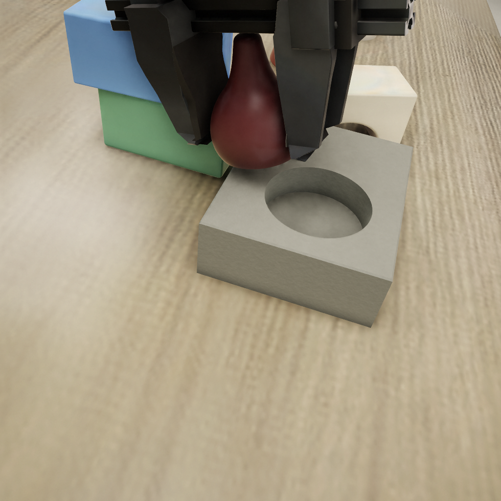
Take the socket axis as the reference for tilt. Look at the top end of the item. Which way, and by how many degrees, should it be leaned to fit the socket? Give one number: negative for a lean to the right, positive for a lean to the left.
-14°
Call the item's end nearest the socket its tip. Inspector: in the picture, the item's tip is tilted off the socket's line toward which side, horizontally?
Right
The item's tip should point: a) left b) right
a
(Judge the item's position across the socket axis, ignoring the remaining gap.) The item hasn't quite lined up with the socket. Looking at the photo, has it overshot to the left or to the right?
It has overshot to the left.
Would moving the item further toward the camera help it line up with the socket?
Yes
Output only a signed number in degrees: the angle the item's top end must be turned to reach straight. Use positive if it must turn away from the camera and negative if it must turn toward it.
-7
